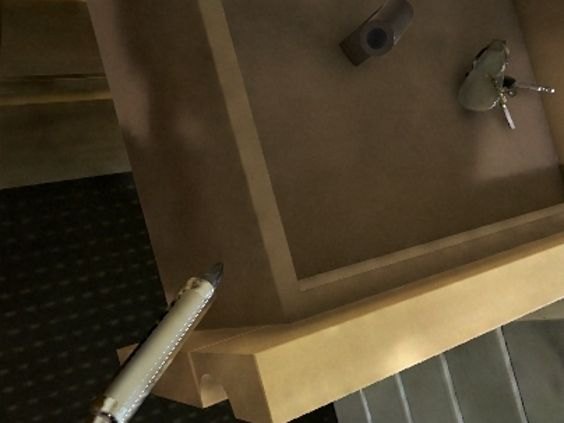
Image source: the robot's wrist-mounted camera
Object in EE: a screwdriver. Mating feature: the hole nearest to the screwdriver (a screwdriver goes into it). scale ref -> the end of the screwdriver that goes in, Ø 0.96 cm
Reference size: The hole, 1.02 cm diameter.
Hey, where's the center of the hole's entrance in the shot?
(376, 38)

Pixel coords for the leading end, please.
(222, 262)

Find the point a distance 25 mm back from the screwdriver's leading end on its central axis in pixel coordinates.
(181, 317)

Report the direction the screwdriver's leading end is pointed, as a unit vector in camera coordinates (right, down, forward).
[0.44, -0.62, 0.65]

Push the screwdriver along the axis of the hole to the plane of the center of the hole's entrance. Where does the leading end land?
(382, 59)

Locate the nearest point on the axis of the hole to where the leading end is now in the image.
(207, 236)

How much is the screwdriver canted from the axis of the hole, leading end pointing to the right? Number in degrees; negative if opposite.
-3

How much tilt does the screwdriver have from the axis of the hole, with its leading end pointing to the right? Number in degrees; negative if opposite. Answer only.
-3

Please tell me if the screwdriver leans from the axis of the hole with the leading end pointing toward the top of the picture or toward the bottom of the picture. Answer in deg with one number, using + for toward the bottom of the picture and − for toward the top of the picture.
3

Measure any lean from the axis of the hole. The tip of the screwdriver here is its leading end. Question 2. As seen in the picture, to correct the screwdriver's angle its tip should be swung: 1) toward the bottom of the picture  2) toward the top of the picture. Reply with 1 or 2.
2

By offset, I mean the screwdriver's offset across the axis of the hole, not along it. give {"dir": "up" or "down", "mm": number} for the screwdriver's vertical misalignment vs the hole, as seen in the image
{"dir": "down", "mm": 9.2}

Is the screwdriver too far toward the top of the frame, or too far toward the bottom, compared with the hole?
Too far toward the bottom

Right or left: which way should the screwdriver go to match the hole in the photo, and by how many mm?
Left, 4.9 mm
